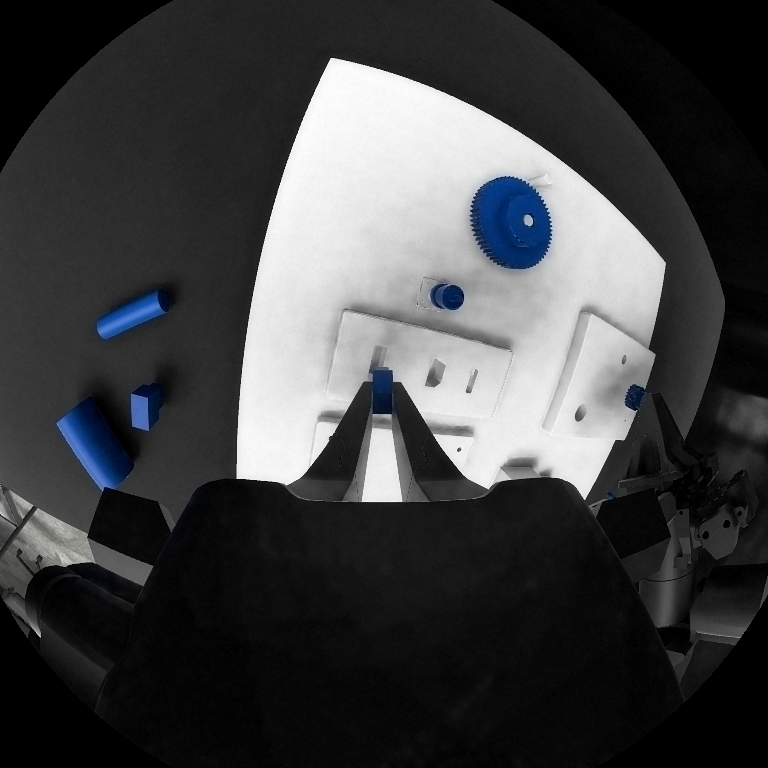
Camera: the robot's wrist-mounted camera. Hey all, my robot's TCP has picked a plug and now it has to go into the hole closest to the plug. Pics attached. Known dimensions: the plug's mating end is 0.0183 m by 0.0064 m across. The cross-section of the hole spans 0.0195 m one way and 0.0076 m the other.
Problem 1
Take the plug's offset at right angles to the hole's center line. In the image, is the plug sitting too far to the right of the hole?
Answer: No
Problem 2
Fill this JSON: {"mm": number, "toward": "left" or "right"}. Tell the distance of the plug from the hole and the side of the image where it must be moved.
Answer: {"mm": 2.4, "toward": "right"}
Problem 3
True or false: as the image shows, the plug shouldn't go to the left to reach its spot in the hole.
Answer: True
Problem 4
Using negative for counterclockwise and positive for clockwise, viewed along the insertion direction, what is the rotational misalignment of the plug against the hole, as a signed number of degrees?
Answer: -12°
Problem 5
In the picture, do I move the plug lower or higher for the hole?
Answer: Move it higher in the picture.
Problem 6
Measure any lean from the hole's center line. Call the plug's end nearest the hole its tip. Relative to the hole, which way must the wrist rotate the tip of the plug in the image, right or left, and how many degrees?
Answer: Left, 13 degrees
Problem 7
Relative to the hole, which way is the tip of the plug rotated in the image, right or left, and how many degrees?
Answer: Right, 13 degrees
